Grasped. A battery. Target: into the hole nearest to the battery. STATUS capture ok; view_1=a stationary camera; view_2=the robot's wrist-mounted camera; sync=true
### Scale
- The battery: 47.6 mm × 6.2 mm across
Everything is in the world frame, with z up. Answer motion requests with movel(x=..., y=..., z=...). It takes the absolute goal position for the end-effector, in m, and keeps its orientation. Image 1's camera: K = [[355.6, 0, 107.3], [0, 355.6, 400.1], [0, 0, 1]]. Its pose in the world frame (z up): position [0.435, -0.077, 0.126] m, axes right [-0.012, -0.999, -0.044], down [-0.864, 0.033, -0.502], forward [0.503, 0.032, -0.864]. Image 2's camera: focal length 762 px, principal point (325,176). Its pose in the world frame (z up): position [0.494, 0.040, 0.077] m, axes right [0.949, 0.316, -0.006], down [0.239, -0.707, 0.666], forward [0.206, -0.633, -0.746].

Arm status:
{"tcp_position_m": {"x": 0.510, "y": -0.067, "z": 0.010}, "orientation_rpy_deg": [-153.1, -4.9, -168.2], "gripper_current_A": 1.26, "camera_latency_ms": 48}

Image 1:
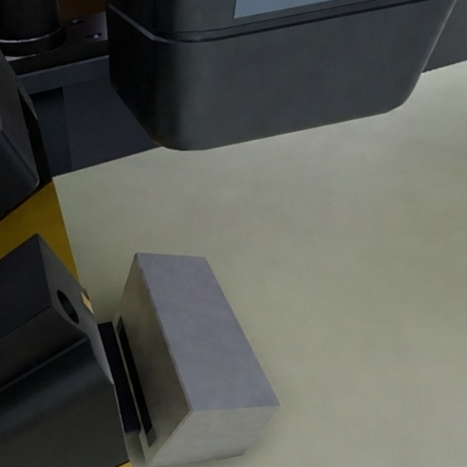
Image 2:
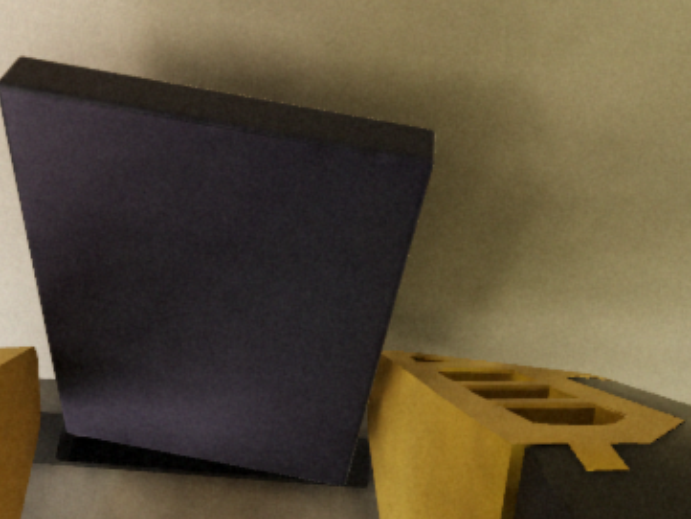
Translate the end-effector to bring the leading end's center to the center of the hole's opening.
movel(x=0.510, y=-0.070, z=0.010)
